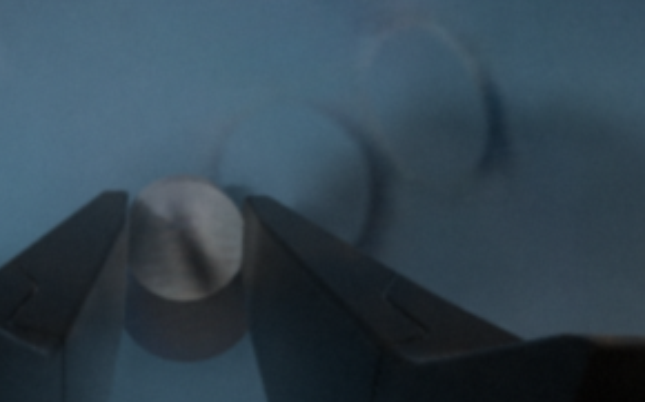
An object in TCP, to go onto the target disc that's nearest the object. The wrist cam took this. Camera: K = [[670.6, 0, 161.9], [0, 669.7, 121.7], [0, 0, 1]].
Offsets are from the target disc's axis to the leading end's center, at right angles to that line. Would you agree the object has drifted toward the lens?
Yes
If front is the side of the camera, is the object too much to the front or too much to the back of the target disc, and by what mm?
Too much to the front, 17.3 mm.
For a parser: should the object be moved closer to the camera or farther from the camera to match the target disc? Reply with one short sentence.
It should be moved farther from the camera.
